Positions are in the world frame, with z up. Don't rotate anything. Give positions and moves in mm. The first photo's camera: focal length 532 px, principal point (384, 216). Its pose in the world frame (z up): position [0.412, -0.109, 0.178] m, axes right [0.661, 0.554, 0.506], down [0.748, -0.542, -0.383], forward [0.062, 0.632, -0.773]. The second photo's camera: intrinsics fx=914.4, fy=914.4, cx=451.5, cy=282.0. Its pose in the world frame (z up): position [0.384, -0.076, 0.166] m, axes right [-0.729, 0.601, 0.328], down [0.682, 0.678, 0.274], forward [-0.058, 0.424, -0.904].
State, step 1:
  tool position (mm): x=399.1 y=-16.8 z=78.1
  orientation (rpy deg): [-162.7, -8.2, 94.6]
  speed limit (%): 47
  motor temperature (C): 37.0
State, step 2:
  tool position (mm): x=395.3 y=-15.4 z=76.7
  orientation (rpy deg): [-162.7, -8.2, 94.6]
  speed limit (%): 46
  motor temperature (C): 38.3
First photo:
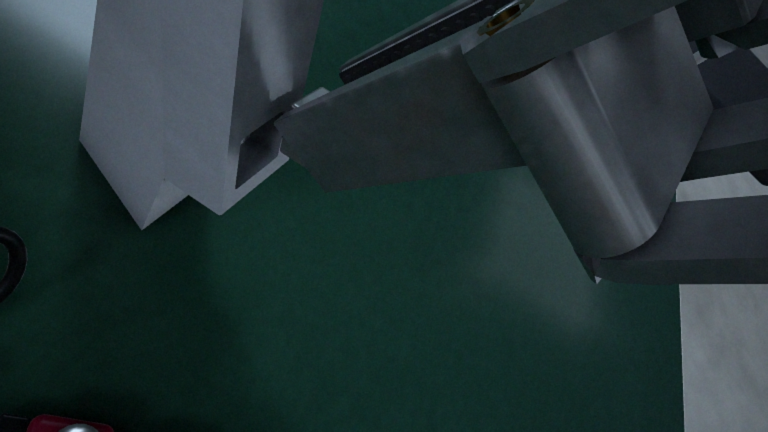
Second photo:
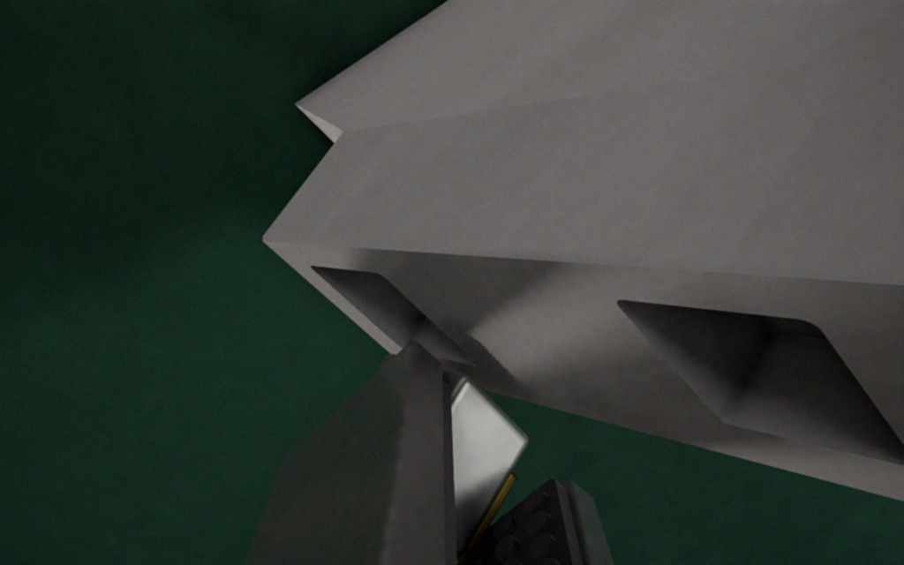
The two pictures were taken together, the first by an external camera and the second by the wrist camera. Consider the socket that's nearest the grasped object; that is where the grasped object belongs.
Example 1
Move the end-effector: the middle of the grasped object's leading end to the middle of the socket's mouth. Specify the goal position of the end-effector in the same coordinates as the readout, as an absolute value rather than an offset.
x=394.8 y=-26.7 z=69.0
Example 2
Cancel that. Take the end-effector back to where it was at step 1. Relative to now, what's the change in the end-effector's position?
x=3.8 y=-1.4 z=1.4
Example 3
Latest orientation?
[-162.7, -8.2, 94.6]
